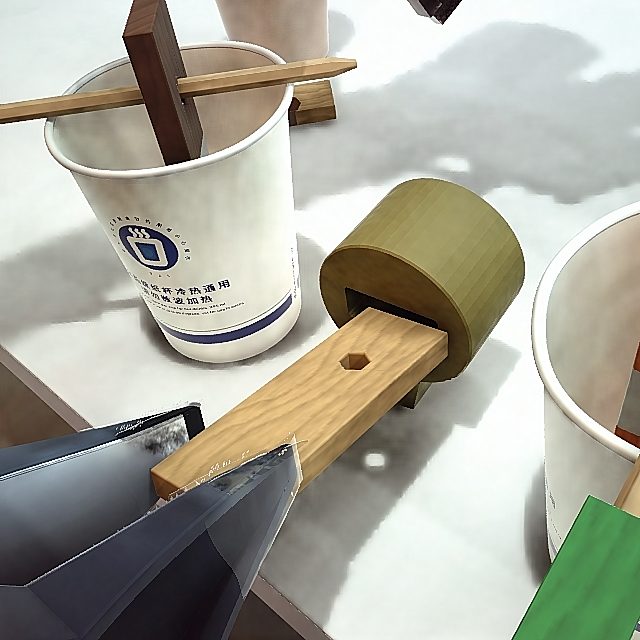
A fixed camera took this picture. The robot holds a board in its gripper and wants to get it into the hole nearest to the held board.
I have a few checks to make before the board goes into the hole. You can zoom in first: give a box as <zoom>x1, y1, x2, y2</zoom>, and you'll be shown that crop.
<zoom>200, 240, 530, 570</zoom>
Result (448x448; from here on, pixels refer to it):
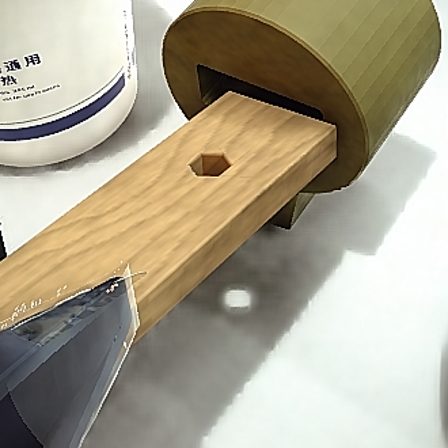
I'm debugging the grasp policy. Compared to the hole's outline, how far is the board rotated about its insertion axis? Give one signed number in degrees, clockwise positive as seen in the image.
-6°
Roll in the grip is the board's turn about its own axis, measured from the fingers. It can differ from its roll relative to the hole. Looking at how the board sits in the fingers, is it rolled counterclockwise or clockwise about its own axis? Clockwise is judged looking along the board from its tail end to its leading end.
clockwise
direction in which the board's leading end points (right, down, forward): [0.63, -0.45, 0.63]
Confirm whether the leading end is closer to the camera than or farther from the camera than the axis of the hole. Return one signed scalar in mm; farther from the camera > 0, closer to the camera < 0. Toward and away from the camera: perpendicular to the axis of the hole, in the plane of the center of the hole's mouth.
-3
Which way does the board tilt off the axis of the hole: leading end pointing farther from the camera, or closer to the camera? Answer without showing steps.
farther
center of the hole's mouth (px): (258, 106)
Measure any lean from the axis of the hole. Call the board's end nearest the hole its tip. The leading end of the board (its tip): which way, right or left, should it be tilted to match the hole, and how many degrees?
Left, 9°
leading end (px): (281, 122)
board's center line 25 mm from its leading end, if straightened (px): (214, 207)
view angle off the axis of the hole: 55°
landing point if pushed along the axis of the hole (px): (285, 118)
